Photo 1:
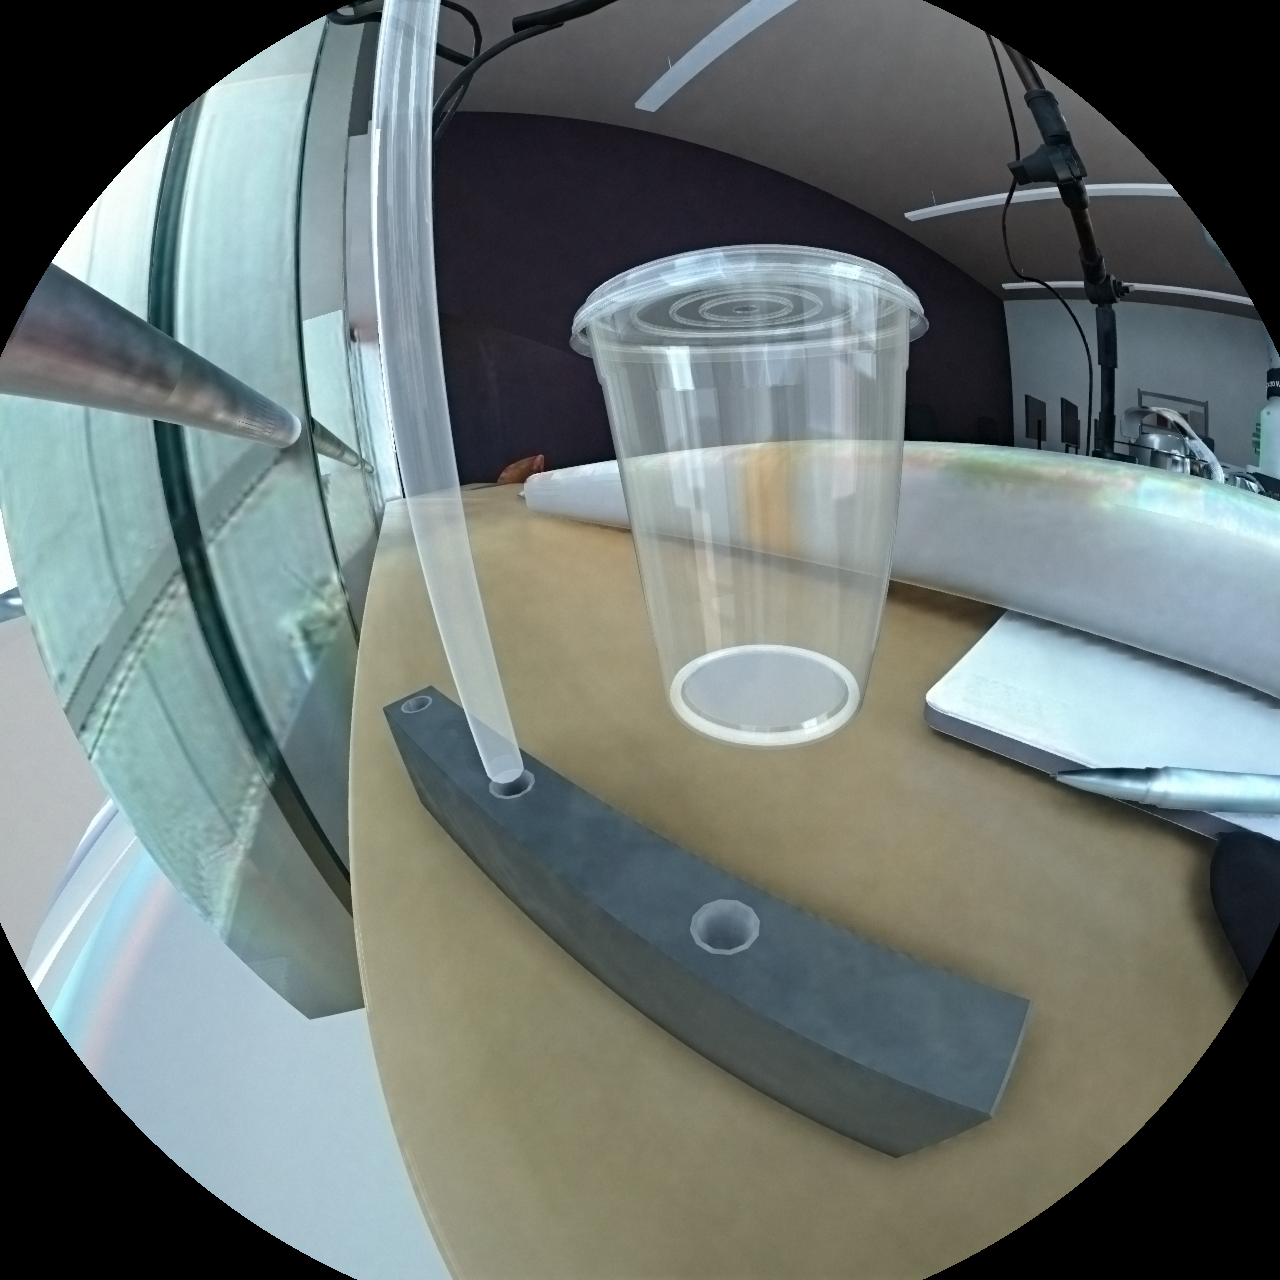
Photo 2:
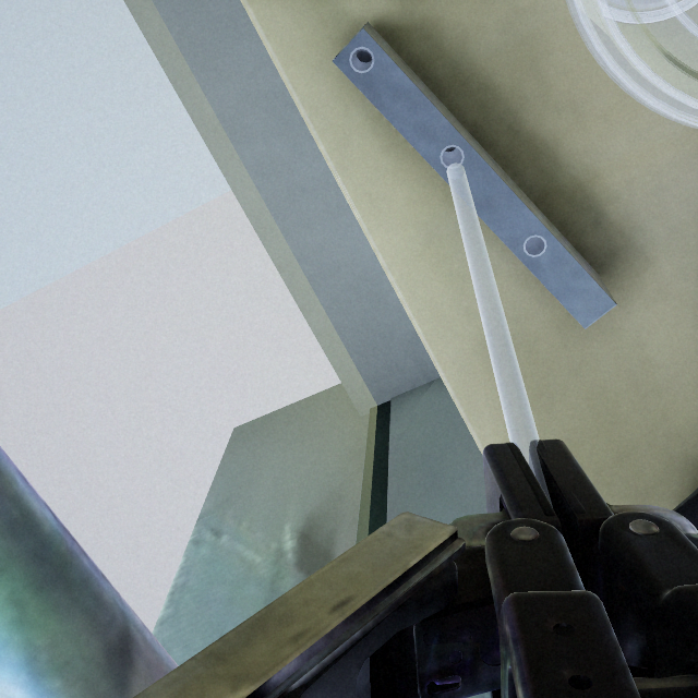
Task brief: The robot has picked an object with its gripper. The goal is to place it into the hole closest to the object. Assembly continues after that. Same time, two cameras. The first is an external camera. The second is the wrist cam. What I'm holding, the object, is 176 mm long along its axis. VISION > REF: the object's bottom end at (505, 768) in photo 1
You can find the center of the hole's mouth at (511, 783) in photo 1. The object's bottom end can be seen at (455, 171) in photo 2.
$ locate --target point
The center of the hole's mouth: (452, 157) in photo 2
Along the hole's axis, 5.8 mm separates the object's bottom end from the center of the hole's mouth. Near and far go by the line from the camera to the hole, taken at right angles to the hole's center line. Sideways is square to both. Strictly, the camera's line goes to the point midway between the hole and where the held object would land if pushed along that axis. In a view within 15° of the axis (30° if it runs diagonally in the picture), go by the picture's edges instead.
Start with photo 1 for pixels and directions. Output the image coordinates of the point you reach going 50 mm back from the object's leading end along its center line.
(422, 432)
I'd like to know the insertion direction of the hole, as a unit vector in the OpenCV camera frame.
[0.10, 0.91, 0.39]
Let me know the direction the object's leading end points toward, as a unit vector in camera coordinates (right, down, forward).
[0.02, 0.82, 0.58]
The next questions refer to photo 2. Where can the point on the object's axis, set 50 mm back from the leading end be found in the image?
(475, 249)
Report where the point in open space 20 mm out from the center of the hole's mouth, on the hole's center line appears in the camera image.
(455, 171)
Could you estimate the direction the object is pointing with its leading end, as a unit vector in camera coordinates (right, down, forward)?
[-0.01, -0.62, 0.79]
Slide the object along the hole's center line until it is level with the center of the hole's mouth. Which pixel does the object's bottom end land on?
(454, 167)
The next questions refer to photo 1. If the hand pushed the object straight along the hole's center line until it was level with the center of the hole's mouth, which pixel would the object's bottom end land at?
(514, 796)
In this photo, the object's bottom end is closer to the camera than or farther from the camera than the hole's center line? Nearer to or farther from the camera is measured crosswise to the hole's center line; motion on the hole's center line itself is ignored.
closer
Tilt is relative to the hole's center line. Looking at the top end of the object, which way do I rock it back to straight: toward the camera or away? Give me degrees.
Away from the camera, 13°
